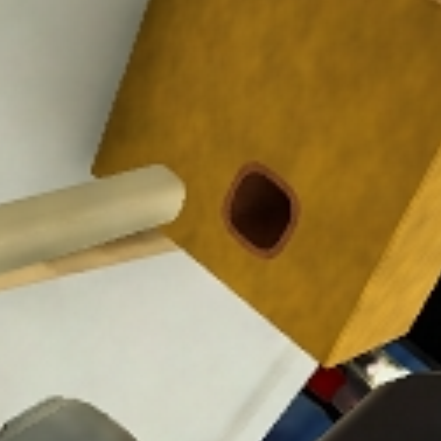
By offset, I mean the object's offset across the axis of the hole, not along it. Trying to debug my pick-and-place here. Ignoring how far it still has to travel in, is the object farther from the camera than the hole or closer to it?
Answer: Closer
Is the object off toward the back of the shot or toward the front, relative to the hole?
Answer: Toward the front
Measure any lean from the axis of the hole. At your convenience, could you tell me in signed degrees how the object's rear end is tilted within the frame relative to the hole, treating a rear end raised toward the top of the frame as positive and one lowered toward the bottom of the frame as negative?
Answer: -4°
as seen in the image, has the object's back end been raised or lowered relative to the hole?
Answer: it's been lowered.
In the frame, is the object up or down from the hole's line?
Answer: It's up from the line in the frame.
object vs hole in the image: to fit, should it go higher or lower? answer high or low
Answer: low
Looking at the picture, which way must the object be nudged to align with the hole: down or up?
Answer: Down
